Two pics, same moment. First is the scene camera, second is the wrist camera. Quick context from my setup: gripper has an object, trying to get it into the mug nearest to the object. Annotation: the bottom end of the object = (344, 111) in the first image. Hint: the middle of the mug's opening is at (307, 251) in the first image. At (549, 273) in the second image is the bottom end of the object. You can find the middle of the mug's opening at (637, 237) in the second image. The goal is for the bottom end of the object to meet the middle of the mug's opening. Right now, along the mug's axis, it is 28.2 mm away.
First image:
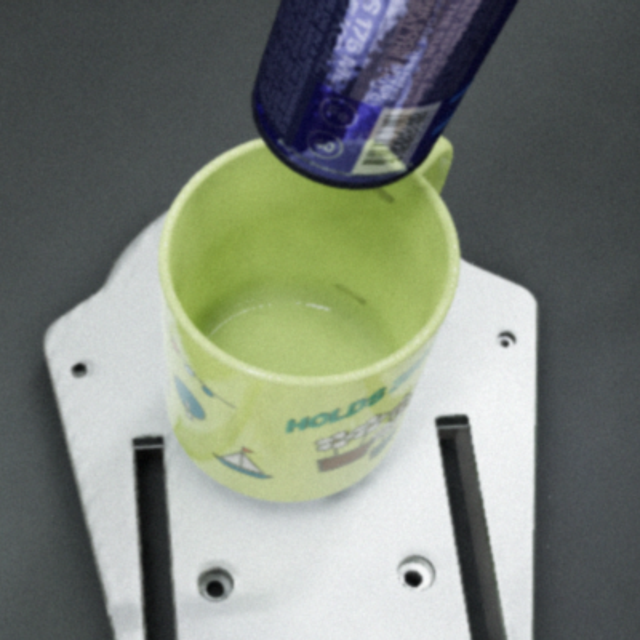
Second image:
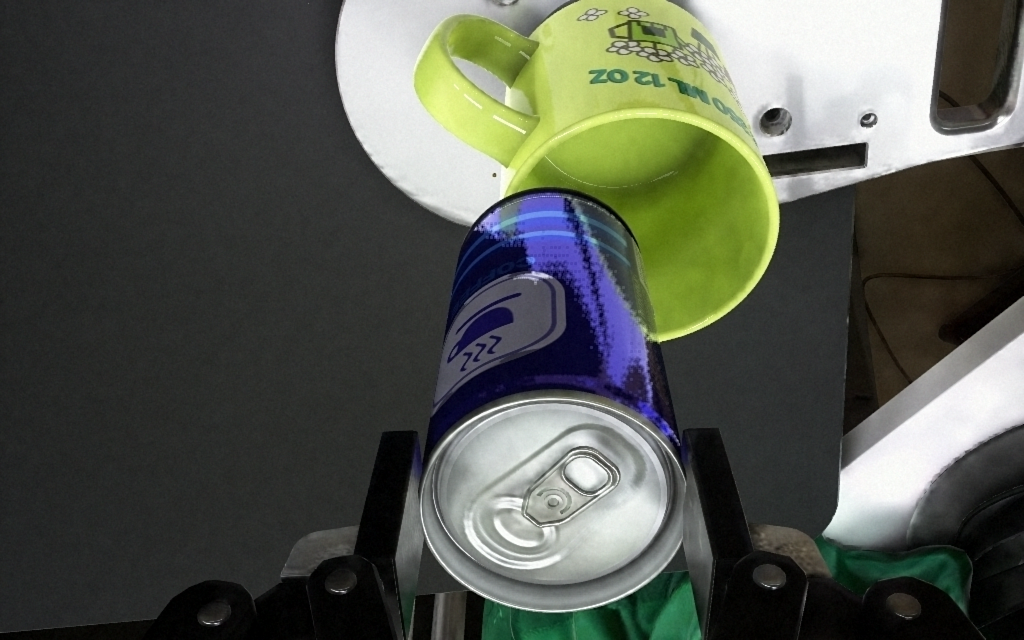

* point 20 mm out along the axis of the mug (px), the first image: (313, 212)
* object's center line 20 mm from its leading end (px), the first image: (366, 62)
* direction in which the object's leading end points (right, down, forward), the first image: [-0.05, 0.38, 0.92]
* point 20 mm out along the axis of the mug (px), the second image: (643, 275)
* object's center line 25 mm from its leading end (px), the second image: (550, 315)
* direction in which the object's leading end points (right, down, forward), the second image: [0.03, -0.47, 0.88]
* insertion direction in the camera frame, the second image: [0.01, -0.62, 0.79]
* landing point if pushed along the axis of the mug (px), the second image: (548, 219)
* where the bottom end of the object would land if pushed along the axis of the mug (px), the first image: (332, 173)
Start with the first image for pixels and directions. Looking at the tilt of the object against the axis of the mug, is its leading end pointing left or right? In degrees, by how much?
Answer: 10° left
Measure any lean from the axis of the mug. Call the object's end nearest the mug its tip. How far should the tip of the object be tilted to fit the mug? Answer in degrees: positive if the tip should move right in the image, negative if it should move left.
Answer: +10°
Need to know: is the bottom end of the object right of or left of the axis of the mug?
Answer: right
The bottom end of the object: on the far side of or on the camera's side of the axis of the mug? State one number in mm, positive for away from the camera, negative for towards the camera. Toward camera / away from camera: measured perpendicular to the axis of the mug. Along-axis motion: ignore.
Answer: 28
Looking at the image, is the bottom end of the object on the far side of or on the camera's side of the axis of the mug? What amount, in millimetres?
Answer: 28 mm to the far side
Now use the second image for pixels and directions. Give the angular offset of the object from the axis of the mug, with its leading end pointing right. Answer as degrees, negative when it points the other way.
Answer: -1
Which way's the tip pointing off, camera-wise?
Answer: Away from the camera.
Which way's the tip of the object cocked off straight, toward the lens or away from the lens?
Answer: Away
